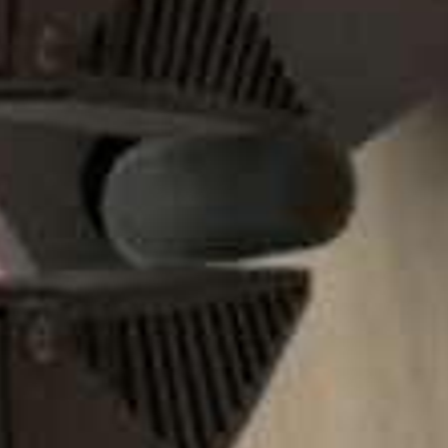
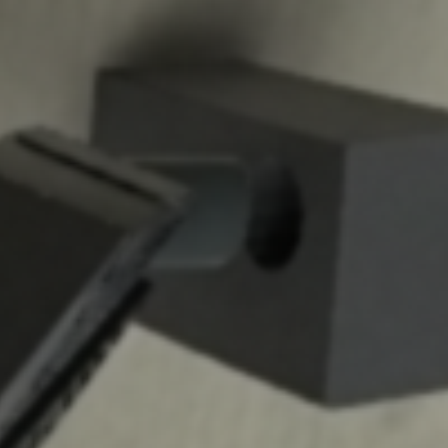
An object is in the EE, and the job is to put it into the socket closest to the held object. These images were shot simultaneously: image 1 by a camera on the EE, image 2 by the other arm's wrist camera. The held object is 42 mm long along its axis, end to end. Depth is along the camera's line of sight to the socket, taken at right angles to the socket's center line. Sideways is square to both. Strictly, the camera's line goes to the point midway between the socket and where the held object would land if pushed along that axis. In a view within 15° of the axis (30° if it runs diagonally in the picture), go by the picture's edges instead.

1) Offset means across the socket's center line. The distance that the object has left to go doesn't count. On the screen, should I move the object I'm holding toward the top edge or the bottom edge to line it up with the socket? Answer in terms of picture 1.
top

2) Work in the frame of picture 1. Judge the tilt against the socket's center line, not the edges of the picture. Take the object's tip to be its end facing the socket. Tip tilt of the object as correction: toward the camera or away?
As correction, the tip should be tilted 13° away from the camera.

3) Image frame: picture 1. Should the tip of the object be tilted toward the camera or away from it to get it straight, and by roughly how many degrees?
Away from the camera, 13°
